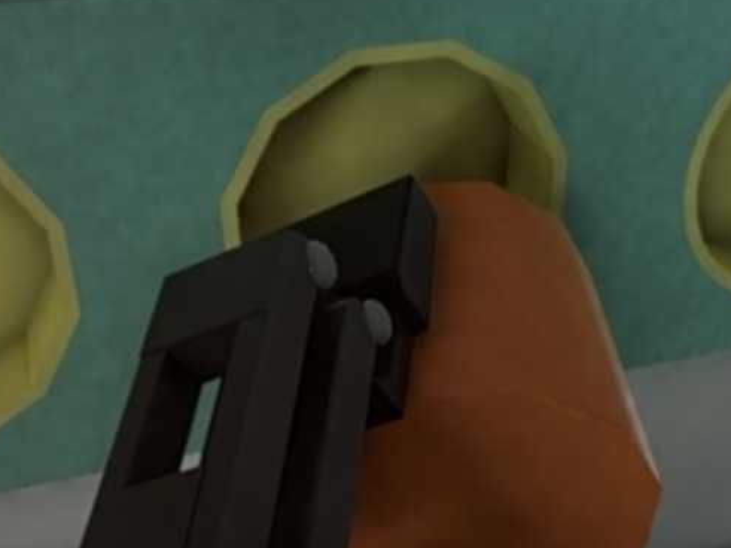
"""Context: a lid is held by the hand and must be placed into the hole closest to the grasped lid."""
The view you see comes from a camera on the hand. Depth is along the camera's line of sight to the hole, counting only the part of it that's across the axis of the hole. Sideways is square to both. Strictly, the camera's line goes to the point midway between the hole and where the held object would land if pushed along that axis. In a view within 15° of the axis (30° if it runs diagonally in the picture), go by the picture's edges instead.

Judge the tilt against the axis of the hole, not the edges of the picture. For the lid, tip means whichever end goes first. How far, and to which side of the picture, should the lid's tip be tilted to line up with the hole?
15.5° to the left
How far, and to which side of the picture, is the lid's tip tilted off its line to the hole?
15.5° to the right
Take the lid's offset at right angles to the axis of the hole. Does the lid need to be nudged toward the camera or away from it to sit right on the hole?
Toward it
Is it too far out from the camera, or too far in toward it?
Too far out from the camera, 10.5 mm.
